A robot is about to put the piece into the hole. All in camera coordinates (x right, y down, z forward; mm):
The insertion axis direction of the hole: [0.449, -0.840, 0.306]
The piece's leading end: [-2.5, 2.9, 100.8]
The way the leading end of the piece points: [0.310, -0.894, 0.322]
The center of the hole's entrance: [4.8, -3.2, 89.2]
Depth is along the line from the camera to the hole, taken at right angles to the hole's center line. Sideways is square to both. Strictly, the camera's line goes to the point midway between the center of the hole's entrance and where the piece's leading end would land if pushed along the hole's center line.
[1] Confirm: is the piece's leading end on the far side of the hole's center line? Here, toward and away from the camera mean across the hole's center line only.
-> Yes
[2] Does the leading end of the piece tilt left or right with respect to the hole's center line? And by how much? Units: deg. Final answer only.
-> Left, 9°
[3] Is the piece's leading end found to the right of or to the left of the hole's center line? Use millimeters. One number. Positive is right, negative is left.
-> -4
